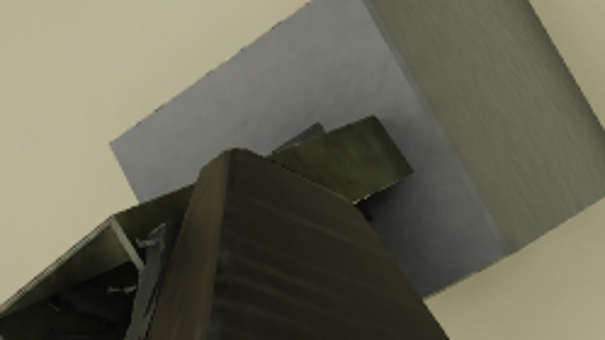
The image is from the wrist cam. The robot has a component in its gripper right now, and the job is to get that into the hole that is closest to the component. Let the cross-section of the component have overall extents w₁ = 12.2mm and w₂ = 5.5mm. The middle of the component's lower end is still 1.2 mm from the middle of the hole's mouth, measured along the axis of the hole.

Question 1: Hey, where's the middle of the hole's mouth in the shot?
[274, 213]
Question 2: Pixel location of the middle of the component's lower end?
[338, 183]
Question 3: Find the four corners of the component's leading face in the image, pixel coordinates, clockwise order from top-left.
[268, 193], [374, 113], [414, 172], [304, 250]
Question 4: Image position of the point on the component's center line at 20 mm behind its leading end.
[203, 246]
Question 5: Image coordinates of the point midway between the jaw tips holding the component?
[188, 278]
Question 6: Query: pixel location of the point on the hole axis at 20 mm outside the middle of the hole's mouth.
[129, 267]
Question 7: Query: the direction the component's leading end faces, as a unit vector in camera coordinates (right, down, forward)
[0.47, -0.15, 0.87]
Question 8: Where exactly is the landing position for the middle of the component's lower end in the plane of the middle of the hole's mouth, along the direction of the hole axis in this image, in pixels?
[345, 181]
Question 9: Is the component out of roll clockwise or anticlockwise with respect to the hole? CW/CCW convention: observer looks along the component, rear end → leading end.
Anticlockwise
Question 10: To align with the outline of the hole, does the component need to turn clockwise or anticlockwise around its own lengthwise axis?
Clockwise
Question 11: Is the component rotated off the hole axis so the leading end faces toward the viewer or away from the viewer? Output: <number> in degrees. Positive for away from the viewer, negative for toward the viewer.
0
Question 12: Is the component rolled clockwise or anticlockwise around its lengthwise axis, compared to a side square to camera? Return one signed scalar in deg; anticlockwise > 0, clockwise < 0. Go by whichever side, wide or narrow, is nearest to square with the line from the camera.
10
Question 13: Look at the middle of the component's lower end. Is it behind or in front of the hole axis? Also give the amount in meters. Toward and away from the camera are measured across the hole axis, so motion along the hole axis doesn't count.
0.0074 m in front
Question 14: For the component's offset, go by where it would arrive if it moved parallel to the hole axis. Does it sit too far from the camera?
No.
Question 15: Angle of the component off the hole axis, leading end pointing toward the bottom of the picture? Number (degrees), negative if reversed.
-3
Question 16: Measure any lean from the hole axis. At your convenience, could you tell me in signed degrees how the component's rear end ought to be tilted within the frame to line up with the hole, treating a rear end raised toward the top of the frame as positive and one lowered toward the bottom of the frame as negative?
+3°
